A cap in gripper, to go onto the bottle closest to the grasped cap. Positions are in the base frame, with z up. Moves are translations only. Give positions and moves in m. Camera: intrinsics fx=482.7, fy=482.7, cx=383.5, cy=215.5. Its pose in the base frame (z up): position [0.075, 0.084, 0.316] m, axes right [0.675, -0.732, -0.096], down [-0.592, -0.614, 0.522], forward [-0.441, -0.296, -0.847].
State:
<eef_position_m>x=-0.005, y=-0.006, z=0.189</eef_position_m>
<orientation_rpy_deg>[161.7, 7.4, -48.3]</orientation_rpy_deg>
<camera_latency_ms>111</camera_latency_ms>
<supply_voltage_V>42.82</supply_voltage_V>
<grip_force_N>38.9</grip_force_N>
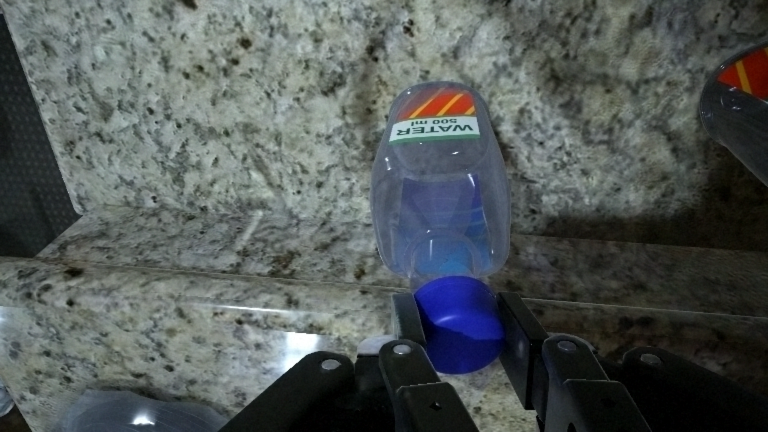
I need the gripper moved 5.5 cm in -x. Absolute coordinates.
x=-0.060, y=-0.006, z=0.189
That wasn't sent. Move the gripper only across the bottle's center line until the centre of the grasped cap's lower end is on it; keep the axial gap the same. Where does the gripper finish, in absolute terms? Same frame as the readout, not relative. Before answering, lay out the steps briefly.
Now at x=-0.005, y=-0.006, z=0.189
Move by x=-0.004, y=0.000, z=0.000
x: -0.005 - 0.004 = -0.009
y: -0.006 + 0.000 = -0.006
z: 0.189 + 0.000 = 0.189
Answer: x=-0.009, y=-0.006, z=0.189
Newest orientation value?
[161.7, 7.4, -48.3]
